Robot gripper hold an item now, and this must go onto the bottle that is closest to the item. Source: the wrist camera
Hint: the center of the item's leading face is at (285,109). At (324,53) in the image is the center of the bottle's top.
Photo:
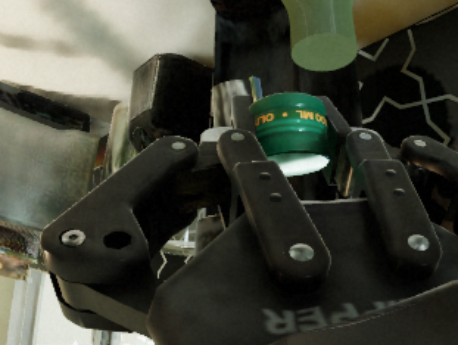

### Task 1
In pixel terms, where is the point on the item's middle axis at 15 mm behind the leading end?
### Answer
(288,145)
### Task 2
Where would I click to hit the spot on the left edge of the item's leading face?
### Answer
(246,112)
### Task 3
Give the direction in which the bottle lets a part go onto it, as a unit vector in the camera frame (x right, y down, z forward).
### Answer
[0.09, -0.87, 0.48]
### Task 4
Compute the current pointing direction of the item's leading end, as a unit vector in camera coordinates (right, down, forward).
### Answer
[0.02, -0.88, 0.47]
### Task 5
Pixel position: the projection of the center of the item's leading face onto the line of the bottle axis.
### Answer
(327,87)
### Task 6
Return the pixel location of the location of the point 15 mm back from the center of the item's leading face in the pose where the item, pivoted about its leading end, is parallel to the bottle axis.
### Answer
(285,144)
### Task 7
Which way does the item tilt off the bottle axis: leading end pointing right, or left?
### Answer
Left
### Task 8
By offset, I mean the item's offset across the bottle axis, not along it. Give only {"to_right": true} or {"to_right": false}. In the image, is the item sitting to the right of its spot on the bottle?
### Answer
{"to_right": false}
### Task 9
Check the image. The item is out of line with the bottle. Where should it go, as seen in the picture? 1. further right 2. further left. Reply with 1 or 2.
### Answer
1
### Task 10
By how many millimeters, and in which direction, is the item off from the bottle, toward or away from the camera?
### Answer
16 mm away from the camera
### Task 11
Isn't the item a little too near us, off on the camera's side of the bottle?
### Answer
No
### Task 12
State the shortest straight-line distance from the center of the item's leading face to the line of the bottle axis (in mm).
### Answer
23
